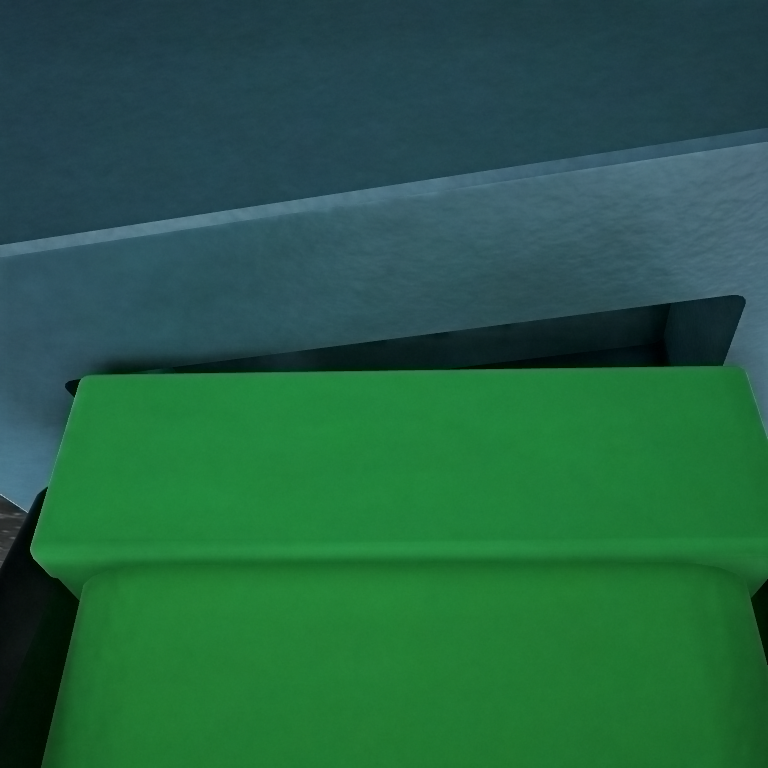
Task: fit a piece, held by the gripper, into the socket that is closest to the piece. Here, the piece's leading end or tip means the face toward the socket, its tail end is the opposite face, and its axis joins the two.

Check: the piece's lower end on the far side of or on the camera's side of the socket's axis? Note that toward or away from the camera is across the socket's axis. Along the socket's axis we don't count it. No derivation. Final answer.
camera's side
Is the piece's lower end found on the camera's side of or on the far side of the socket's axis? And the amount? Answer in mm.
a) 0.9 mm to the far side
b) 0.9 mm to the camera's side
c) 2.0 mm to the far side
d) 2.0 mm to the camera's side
d
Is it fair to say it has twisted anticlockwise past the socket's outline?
No
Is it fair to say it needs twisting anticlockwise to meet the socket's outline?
Yes
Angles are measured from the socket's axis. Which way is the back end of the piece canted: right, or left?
It's canted left.
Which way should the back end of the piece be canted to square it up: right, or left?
It should be canted right.
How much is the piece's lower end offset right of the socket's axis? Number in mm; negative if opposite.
-0.4
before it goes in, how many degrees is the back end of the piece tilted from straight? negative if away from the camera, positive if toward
+5°
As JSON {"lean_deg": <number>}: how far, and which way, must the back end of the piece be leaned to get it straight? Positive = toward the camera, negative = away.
{"lean_deg": -5}
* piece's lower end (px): (409, 453)
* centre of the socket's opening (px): (411, 422)
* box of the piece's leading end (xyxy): [75, 364, 750, 519]
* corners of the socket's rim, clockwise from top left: (58, 381), (749, 292), (690, 454), (188, 507)
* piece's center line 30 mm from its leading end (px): (412, 749)
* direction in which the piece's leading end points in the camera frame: [0.01, -0.82, 0.58]
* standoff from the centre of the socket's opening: 4.9 mm
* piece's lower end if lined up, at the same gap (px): (413, 461)
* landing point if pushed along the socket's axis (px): (407, 414)
